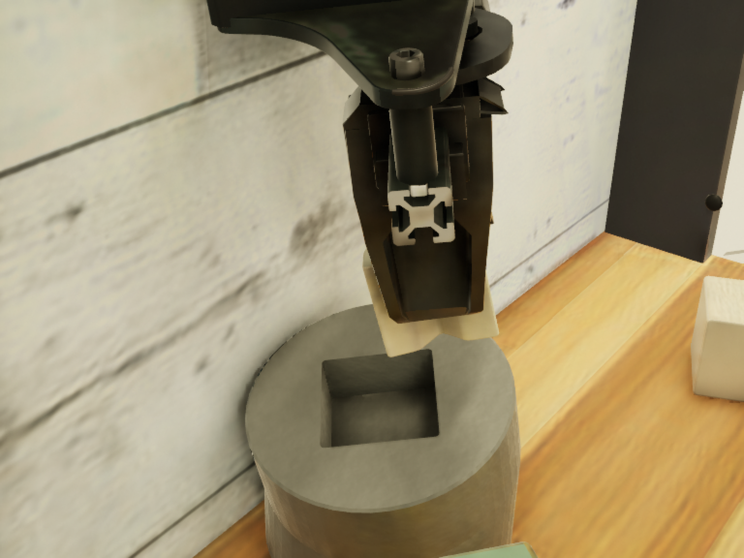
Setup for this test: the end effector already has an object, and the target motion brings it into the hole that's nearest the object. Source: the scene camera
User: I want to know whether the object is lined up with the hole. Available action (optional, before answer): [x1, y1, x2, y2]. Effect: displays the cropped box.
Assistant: [250, 98, 710, 558]
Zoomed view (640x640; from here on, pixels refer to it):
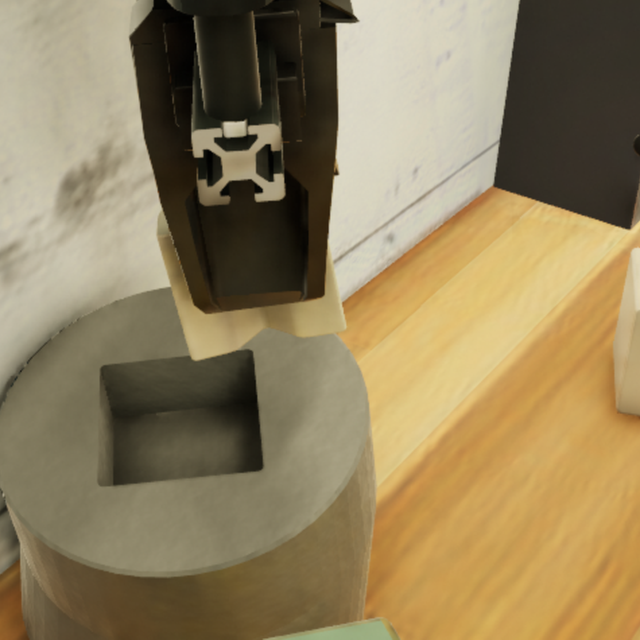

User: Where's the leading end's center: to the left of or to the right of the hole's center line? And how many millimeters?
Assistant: right, 18 mm

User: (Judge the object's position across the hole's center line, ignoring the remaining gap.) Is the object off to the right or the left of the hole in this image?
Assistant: The right

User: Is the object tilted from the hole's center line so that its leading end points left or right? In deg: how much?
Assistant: right, 4 deg

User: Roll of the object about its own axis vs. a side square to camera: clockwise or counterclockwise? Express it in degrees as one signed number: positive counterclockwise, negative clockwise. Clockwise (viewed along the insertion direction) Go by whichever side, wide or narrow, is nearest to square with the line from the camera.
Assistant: -4

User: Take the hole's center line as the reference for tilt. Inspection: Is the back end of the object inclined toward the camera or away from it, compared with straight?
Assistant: The back end is inclined 9° away from the camera.

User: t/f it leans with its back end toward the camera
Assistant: false

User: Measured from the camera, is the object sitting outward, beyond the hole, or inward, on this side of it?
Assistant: Inward

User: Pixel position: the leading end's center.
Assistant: (262, 301)

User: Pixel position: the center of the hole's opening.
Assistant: (178, 415)

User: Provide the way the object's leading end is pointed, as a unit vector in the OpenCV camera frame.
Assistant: [0.23, 0.80, 0.55]

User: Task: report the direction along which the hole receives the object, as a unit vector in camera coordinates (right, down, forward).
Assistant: [0.15, 0.72, 0.67]

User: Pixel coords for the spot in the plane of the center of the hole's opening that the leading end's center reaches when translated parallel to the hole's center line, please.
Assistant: (279, 408)

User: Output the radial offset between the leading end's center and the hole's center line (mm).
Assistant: 18 mm
